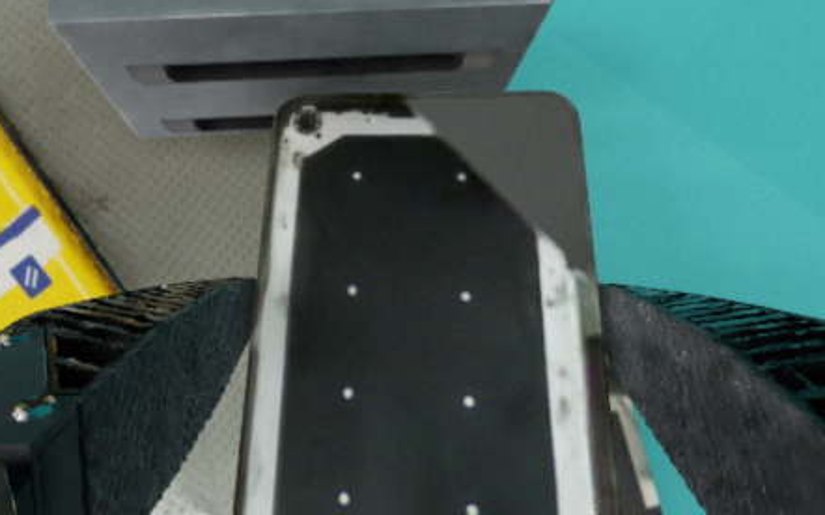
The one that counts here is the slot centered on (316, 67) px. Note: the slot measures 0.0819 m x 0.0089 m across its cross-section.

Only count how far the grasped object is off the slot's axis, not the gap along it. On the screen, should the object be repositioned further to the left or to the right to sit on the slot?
It should be repositioned further to the left.
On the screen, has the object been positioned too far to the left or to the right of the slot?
It has been positioned too far to the right.
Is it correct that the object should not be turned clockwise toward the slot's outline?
No
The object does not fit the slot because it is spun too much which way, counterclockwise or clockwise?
counterclockwise
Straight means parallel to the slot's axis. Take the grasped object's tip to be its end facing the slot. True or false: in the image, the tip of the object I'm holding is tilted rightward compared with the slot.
True
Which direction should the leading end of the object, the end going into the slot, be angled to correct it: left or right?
left
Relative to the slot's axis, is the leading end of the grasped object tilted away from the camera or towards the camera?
towards
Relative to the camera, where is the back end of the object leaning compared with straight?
Away from the camera
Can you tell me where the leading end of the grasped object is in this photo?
(420, 95)
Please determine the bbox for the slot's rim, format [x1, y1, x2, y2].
[161, 52, 466, 82]
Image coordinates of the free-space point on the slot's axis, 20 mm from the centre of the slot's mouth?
(319, 133)
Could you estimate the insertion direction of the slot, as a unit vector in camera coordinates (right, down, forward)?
[-0.06, -0.91, 0.40]
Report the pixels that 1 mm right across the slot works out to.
3.6
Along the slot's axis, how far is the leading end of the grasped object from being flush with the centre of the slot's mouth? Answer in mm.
12.1 mm
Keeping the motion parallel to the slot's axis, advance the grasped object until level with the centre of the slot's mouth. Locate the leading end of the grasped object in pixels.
(415, 56)
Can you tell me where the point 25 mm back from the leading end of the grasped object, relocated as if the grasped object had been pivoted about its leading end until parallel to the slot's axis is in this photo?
(431, 185)
